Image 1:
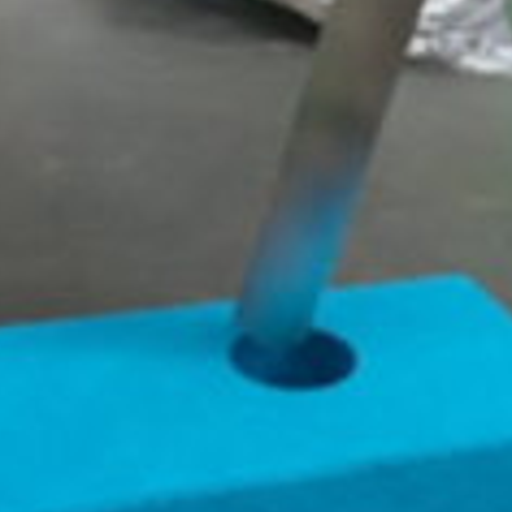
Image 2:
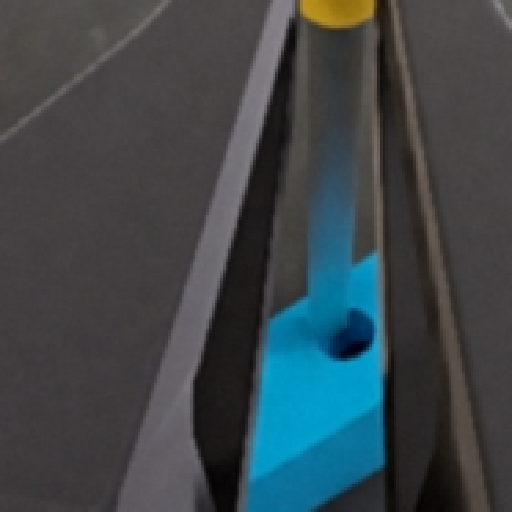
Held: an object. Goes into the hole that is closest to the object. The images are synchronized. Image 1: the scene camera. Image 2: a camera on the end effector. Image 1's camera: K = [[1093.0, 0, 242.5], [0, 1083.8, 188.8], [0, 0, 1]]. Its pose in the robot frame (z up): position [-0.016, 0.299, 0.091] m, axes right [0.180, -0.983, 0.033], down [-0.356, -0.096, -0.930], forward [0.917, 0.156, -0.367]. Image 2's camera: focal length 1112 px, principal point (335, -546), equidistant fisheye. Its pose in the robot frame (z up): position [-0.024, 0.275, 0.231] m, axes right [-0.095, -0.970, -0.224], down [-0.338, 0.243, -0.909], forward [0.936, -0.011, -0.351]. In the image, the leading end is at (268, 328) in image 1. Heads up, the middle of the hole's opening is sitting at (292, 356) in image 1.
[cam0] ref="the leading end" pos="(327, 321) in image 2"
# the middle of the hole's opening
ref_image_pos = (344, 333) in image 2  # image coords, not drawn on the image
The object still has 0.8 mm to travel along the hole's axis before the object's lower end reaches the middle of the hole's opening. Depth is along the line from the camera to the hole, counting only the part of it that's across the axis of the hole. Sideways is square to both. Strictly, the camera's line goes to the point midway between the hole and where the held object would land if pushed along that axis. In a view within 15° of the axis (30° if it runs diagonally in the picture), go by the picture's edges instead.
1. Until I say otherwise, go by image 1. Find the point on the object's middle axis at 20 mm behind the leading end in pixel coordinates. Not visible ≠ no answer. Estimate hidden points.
(338, 119)
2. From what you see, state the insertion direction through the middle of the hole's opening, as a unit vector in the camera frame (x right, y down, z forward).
[-0.03, 0.93, 0.37]
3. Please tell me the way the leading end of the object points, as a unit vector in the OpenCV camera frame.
[-0.26, 0.86, 0.43]
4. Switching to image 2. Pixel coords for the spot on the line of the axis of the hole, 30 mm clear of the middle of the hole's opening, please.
(300, 261)
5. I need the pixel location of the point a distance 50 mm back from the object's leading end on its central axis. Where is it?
(332, 186)
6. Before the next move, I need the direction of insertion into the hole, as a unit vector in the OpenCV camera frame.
[0.22, 0.91, 0.35]
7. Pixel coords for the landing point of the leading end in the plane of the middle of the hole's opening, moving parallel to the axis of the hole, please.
(328, 323)
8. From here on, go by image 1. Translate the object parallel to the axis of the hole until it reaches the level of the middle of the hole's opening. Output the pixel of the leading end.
(268, 336)
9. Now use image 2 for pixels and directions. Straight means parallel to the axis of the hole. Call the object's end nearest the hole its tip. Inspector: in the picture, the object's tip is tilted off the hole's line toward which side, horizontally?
Left
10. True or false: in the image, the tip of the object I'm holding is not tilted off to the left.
False
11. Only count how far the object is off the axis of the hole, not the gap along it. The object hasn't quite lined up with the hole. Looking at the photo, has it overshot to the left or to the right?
It has overshot to the left.
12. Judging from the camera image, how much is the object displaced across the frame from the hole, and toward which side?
1.3 mm toward the left
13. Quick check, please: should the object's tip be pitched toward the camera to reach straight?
Yes
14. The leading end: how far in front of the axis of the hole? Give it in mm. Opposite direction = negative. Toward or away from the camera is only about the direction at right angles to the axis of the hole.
-3.5
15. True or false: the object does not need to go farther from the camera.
True
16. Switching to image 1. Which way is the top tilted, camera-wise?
Toward the camera.
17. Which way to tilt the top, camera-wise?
Away from the camera.
